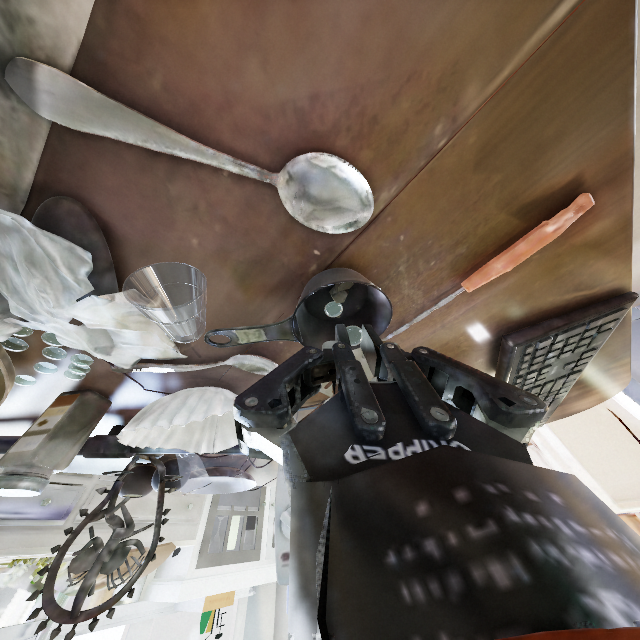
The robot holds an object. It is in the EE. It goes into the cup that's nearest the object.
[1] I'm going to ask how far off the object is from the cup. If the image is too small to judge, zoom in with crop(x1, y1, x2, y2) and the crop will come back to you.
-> crop(240, 200, 430, 390)
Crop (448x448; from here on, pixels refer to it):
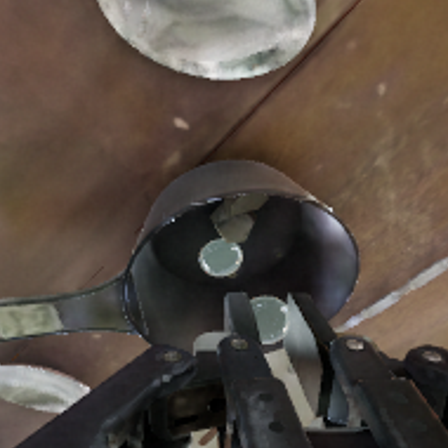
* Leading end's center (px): (263, 315)
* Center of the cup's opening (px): (242, 290)
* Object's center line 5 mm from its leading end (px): (265, 323)
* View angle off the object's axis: 33.5 degrees
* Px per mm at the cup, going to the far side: 1.9
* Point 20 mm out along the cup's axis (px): (251, 330)
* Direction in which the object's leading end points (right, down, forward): [-0.01, -0.48, 0.88]
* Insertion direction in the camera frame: [-0.08, -0.66, 0.75]
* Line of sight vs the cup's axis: 43.9 degrees
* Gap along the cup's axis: 10.1 mm
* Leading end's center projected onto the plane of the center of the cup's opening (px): (258, 296)
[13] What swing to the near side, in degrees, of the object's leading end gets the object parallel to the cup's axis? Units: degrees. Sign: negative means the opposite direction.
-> 13.7
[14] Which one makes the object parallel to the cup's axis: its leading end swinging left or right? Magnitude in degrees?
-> Left, 0.3 degrees
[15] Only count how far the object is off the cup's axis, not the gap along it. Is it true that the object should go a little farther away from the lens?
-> No
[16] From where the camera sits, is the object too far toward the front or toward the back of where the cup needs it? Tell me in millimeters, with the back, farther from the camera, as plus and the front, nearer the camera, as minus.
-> +5.0 mm
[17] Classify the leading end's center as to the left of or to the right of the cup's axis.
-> Right
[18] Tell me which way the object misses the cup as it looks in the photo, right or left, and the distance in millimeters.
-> Right, 5.2 millimeters
